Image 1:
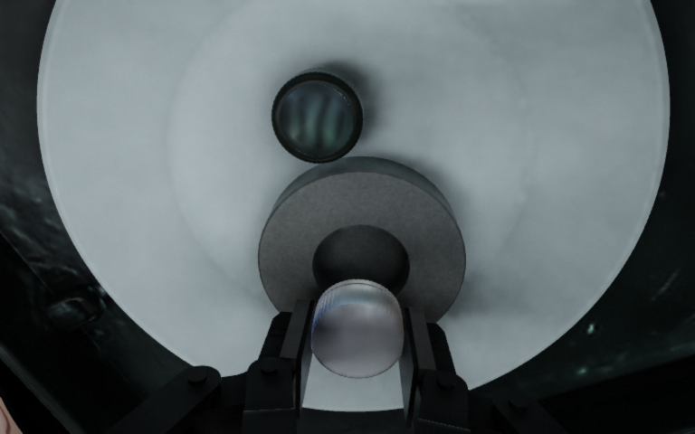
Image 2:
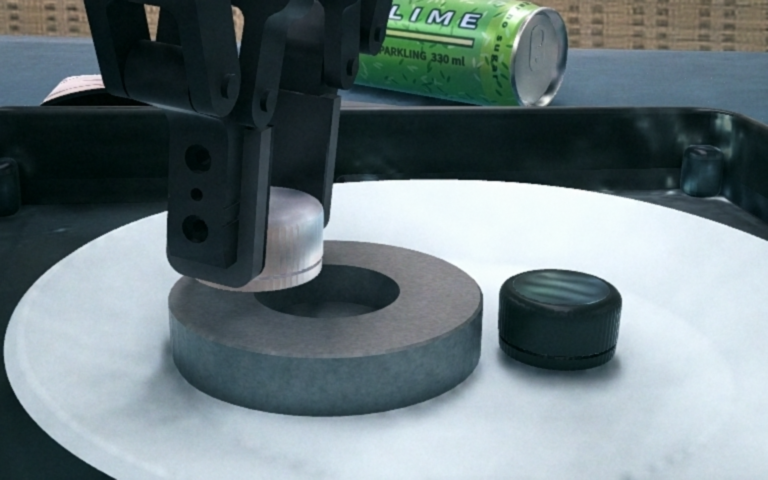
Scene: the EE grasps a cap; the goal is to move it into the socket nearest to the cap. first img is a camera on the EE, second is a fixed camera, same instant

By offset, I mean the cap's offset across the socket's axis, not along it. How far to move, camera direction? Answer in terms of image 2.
7.6 mm toward the camera.
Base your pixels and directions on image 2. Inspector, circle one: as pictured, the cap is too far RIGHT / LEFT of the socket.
Left
